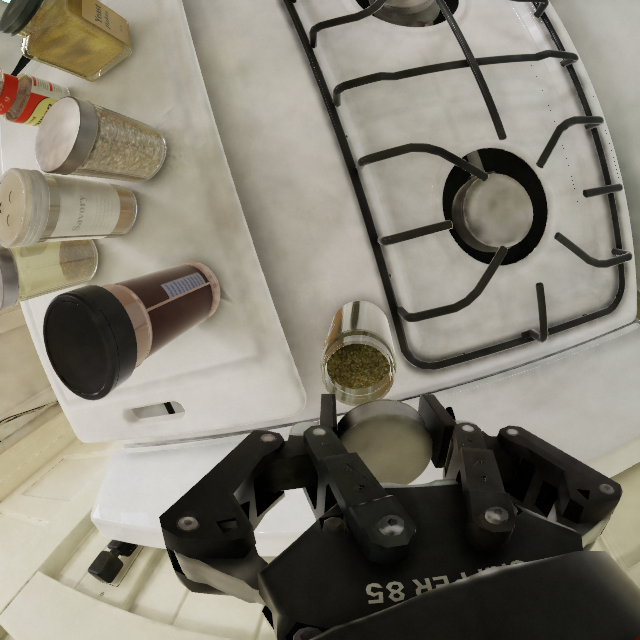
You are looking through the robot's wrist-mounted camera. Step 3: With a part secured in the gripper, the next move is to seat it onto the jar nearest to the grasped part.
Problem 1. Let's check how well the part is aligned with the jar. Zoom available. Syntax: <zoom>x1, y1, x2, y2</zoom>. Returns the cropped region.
<zoom>250, 300, 460, 510</zoom>
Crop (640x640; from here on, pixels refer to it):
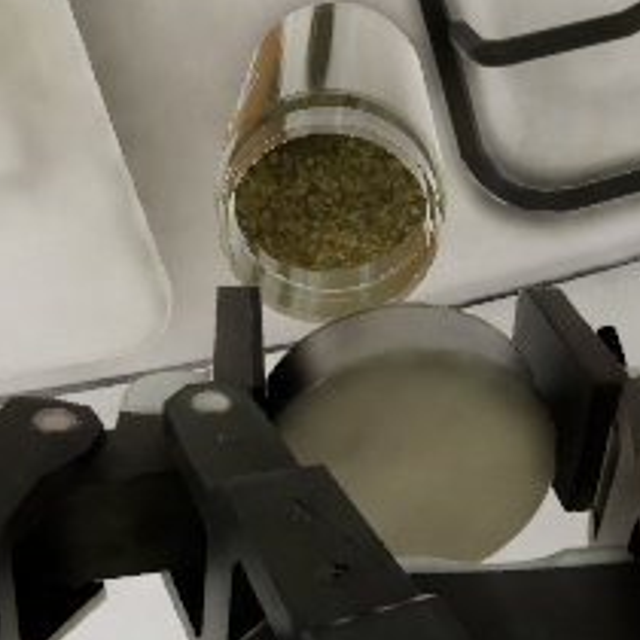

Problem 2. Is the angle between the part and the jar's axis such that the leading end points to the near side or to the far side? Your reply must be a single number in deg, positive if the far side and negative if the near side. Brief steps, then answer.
Leading end at (397, 427)
10 mm back along its center line: (405, 465)
If it were straight, that would be at (398, 467)
The difference has a component of 1.9 px to the near side
At about 5.13 px/mm, that's 1.9 / 5.13 = 0.4 mm
Its rear end leans asin(0.4 / 10) = 2° that way, so its leading end points to the far side
Answer: 2

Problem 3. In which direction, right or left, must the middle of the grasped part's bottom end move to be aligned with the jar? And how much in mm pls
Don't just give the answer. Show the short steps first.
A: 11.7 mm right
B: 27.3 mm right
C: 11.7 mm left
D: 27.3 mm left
Leading end at (397, 427), jar at (328, 229)
Gap along the axis ≈ 34.3 mm
Pushed straight on, it lands at (392, 317)
Its miss has a component of 64.3 px right
Scale that way ≈ 5.48 px/mm
Offset = 64.3 / 5.48 = 11.7 mm
Answer: C

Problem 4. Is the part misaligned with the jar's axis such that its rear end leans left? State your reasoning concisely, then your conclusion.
Leading end at (397, 427)
10 mm back along its center line: (405, 465)
If it were straight, that would be at (398, 467)
The difference has a component of 6.9 px right
At about 6.74 px/mm, that's 6.9 / 6.74 = 1.0 mm
Its rear end leans asin(1.0 / 10) = 6° that way, so its leading end points left
Answer: no

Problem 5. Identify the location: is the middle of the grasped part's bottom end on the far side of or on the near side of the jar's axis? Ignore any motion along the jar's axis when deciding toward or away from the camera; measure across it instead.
far side

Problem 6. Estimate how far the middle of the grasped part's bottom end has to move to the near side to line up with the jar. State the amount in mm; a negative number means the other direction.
18.3
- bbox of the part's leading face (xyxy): [250, 300, 537, 536]
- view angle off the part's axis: 36 degrees
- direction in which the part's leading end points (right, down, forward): [0.03, -0.24, 0.97]
